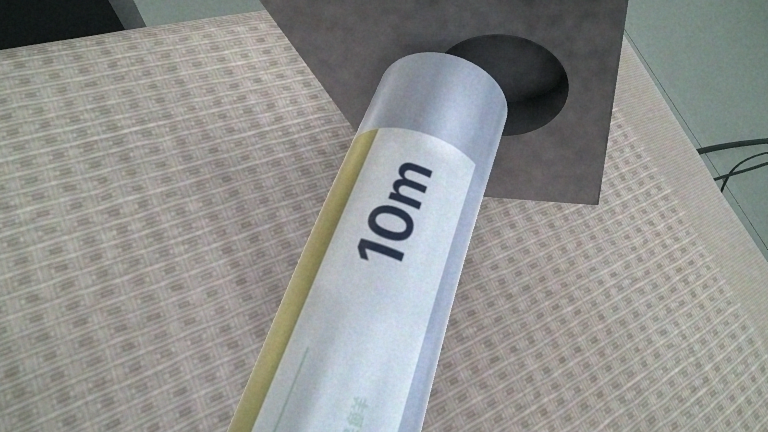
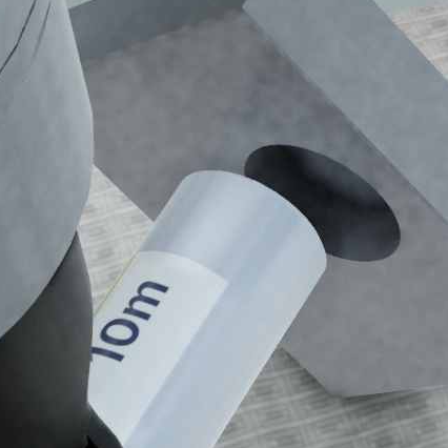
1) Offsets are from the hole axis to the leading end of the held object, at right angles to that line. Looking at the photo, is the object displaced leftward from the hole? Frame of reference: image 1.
Yes
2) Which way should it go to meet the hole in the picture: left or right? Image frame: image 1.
Right
